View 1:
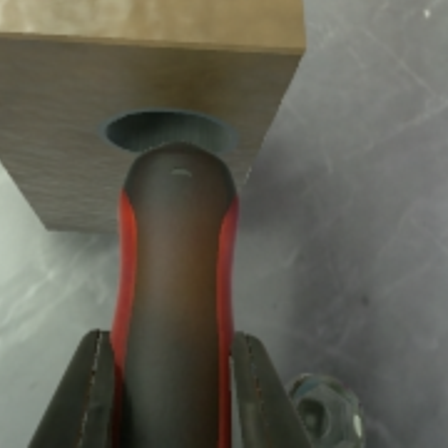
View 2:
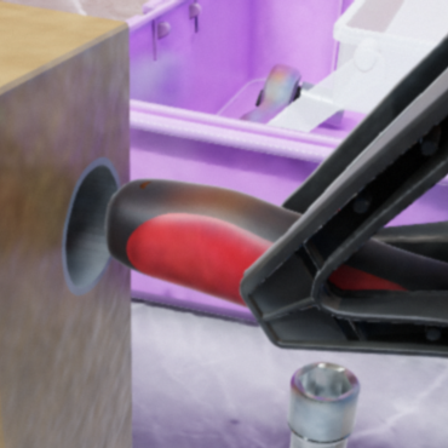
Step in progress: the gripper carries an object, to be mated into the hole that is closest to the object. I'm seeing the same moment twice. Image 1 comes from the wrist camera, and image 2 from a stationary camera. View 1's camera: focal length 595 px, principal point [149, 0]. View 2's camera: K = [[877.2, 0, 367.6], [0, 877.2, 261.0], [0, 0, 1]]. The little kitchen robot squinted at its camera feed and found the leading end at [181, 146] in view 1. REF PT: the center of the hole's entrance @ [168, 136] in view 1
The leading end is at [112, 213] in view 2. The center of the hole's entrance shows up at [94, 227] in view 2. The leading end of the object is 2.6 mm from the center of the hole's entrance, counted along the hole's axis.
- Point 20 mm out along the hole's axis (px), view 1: [162, 255]
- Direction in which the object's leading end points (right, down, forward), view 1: [0.07, -0.89, 0.44]
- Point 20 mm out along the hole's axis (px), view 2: [197, 246]
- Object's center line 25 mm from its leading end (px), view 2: [239, 249]
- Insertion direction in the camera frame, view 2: [-0.98, -0.18, 0.09]
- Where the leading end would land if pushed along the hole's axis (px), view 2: [99, 210]
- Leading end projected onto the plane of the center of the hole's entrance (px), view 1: [181, 132]
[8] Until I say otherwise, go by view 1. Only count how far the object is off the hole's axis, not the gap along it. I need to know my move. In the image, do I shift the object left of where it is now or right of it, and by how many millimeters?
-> Left of it, 2.4 mm
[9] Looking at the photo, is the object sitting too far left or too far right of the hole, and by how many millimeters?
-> Too far right, 2.4 mm
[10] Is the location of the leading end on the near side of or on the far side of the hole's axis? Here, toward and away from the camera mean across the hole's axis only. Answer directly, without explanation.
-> Near side
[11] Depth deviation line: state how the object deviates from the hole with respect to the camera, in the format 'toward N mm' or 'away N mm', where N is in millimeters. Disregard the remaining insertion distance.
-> toward 2.3 mm
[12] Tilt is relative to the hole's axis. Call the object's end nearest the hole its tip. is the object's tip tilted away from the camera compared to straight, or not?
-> no
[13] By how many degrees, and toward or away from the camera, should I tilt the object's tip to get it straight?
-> 6.3 degrees, away from the camera.
